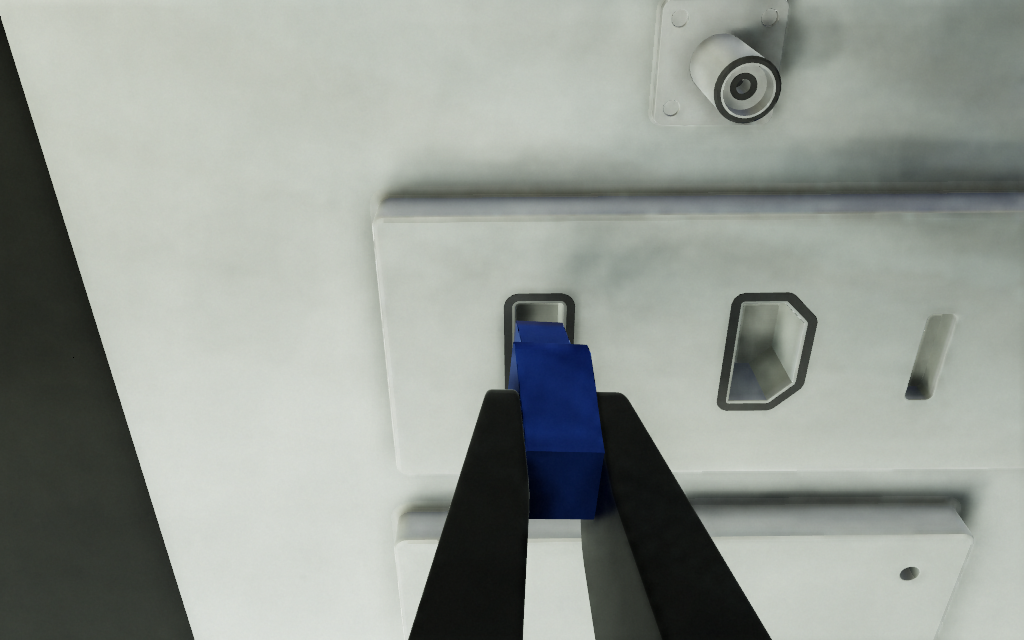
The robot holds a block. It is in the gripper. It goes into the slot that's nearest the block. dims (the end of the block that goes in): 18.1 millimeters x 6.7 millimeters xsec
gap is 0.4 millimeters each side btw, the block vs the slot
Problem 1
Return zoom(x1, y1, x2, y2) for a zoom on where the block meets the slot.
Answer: zoom(200, 30, 680, 510)
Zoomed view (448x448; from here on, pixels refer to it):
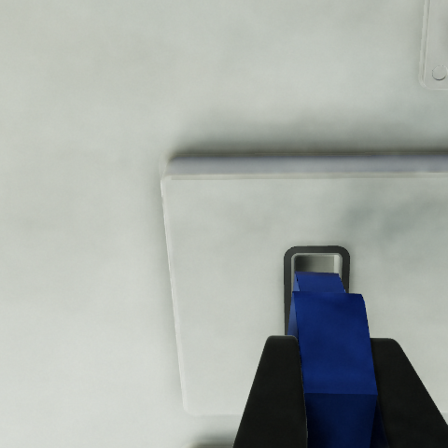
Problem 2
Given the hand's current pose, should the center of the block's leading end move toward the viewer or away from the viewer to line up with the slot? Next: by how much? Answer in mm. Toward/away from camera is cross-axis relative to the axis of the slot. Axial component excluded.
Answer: away, 4.9 mm
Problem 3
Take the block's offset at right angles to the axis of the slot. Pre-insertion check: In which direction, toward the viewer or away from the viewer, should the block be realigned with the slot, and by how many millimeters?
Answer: Away from the viewer, 4.9 mm
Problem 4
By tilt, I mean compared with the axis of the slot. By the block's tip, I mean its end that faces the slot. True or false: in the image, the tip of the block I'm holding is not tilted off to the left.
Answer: False
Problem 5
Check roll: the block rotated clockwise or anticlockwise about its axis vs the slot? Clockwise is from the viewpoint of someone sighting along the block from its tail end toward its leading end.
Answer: clockwise
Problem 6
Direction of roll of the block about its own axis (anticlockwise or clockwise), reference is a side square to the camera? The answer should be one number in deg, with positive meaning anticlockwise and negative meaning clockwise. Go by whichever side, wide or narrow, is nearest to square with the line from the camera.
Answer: -19
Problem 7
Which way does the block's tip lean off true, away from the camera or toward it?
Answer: Away
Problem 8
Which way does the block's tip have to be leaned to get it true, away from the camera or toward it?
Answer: Toward
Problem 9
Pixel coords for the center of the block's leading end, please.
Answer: (310,324)
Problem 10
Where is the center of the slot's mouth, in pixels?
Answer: (316,304)
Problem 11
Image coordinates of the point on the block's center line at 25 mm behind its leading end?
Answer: (336,422)
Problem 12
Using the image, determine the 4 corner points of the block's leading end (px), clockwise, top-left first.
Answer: (294,271), (338,273), (324,374), (283,373)
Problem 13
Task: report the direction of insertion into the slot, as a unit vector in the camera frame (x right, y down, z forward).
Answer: [-0.01, -0.50, 0.87]
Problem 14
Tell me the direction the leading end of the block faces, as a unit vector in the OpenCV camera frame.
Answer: [-0.11, -0.42, 0.90]
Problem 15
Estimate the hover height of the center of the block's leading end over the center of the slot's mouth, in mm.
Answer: 13.3 mm
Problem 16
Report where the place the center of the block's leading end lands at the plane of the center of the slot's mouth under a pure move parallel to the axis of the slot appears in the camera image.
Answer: (307,280)
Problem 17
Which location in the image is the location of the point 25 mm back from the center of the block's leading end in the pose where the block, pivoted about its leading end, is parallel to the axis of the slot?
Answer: (316,437)
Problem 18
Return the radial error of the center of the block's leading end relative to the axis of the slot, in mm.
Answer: 5.1 mm
